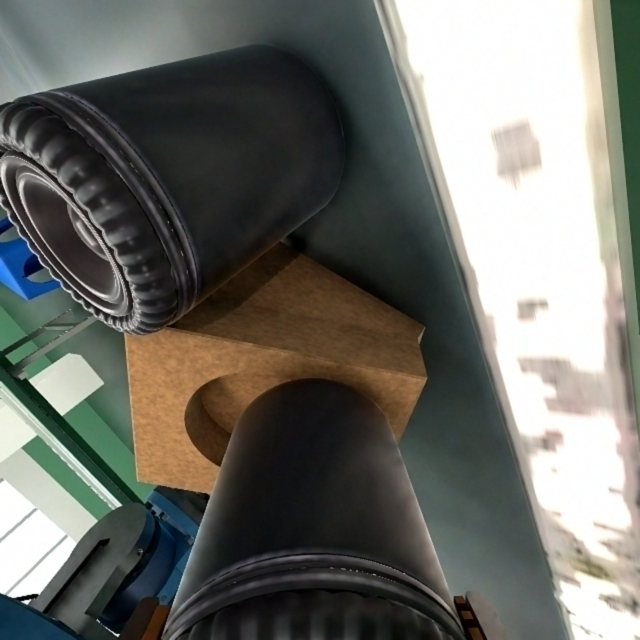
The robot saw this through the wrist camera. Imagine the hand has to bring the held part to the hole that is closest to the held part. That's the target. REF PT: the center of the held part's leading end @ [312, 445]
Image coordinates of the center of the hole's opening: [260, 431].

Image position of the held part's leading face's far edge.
[301, 507]
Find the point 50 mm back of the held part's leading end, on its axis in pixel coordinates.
[313, 565]
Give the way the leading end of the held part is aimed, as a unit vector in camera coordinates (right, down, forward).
[-0.02, -0.31, 0.95]
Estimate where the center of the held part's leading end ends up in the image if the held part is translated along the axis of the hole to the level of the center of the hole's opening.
[314, 427]
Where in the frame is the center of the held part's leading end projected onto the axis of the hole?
[255, 449]
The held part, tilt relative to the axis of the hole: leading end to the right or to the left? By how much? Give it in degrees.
left, 2°
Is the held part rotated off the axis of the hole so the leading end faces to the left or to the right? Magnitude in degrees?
left, 2°
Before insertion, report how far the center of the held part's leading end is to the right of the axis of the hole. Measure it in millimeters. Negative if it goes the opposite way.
21.2
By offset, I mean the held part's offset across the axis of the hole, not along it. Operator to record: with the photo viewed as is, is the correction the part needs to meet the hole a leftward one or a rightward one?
Leftward
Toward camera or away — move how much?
7.2 mm away from the camera.
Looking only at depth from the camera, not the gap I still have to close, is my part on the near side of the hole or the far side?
It's on the near side.
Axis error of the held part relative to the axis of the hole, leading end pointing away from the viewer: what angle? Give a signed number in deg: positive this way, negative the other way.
14
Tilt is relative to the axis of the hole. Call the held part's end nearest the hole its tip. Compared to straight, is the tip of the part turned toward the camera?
No
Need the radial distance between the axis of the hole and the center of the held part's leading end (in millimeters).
22.3 mm
